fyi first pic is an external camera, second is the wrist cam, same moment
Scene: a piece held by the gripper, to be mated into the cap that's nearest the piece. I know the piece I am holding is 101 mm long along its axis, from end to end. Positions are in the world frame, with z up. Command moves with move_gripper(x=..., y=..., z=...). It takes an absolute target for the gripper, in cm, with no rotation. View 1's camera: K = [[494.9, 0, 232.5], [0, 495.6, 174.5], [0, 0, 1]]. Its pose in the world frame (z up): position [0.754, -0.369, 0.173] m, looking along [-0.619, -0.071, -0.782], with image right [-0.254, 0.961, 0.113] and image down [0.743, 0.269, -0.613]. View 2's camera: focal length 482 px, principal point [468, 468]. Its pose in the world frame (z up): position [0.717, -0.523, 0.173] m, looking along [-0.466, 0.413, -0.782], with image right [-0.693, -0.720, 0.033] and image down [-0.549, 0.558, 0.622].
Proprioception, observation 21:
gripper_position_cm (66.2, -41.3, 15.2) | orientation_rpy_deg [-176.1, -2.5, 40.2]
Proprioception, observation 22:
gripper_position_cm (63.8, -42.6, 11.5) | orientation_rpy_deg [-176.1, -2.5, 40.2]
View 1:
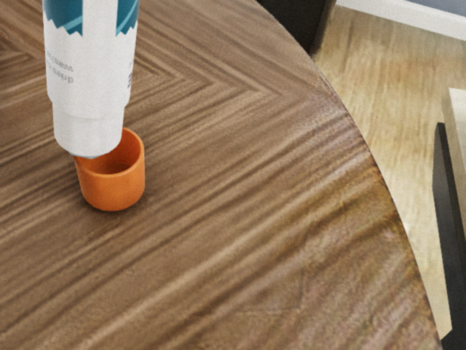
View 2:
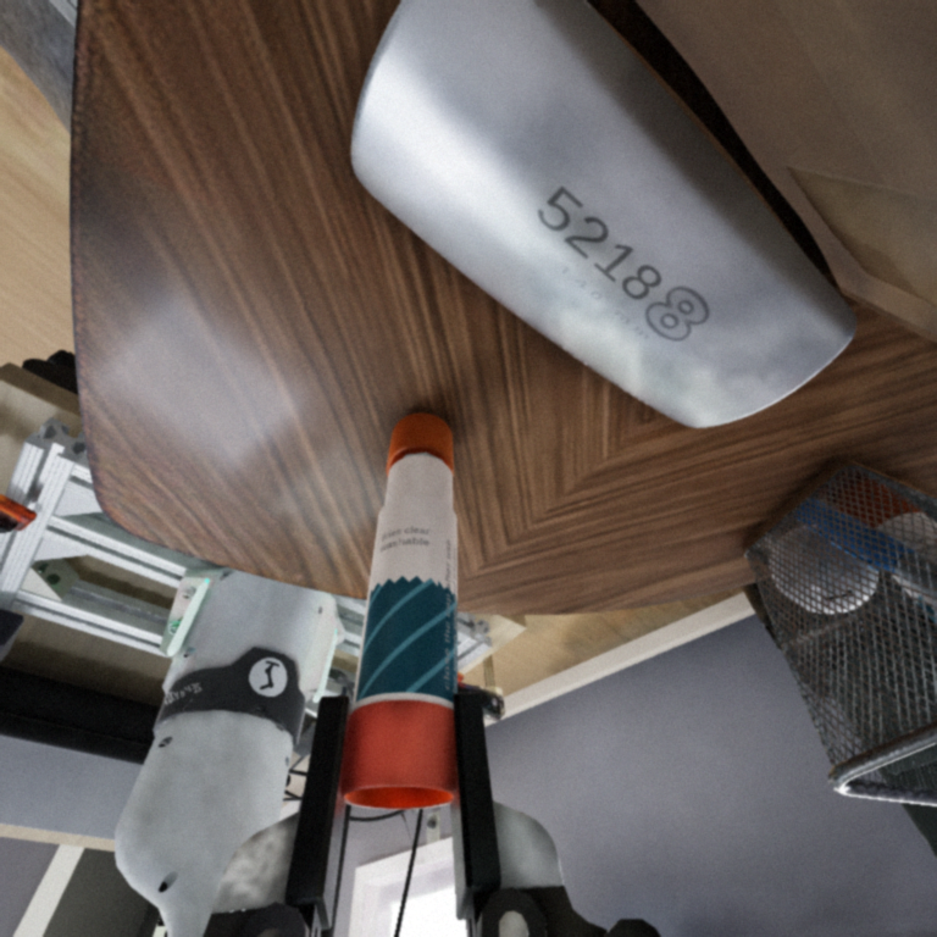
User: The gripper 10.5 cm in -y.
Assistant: move_gripper(x=63.8, y=-53.1, z=11.5)
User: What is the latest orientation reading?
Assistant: [-176.1, -2.5, 40.2]
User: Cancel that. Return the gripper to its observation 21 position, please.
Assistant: move_gripper(x=66.2, y=-41.3, z=15.2)
